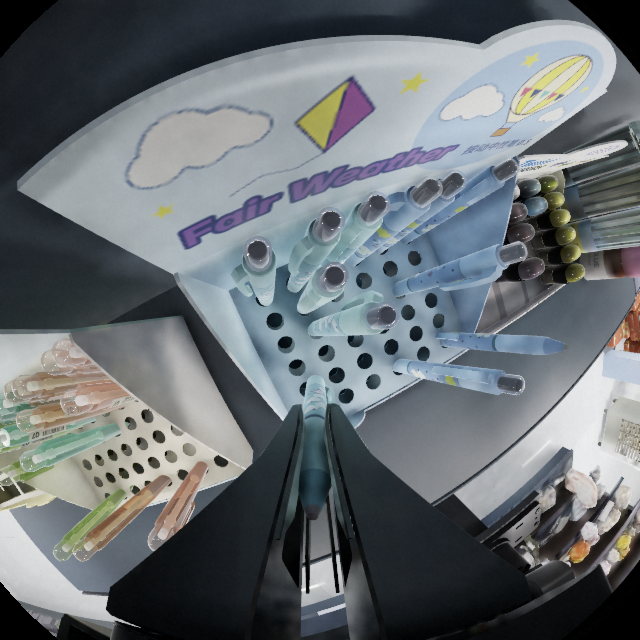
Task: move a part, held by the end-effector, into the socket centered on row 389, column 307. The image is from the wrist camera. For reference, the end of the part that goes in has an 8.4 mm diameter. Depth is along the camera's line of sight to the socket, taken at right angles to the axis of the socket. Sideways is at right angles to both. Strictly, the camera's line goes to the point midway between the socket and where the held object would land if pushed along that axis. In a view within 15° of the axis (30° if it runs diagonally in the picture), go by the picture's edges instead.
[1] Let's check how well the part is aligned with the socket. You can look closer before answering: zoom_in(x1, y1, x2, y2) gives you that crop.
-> zoom_in(250, 320, 350, 420)
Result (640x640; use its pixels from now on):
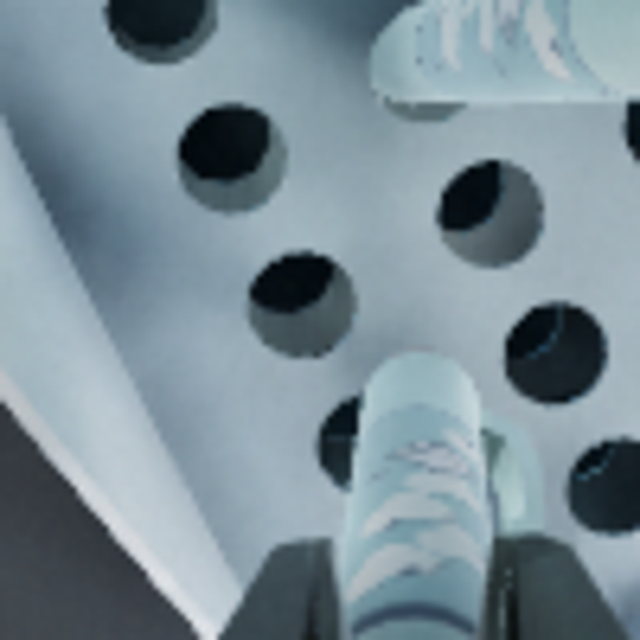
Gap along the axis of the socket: 2 mm
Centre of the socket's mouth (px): (370,445)
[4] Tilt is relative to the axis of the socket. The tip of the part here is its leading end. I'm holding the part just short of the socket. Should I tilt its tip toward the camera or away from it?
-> Toward the camera.
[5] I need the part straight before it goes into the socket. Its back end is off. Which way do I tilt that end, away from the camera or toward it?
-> Away from the camera.
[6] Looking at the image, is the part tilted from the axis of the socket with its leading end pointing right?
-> Yes
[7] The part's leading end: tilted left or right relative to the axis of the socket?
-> Right
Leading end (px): (421,380)
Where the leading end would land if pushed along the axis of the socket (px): (418,376)
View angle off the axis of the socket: 18 degrees
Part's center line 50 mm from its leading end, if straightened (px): (509,543)
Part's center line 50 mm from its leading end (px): (417,511)
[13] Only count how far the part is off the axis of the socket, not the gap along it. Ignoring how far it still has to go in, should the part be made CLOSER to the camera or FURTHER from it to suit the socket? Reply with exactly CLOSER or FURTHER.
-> FURTHER
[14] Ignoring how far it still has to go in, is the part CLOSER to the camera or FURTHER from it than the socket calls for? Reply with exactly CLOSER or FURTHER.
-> CLOSER
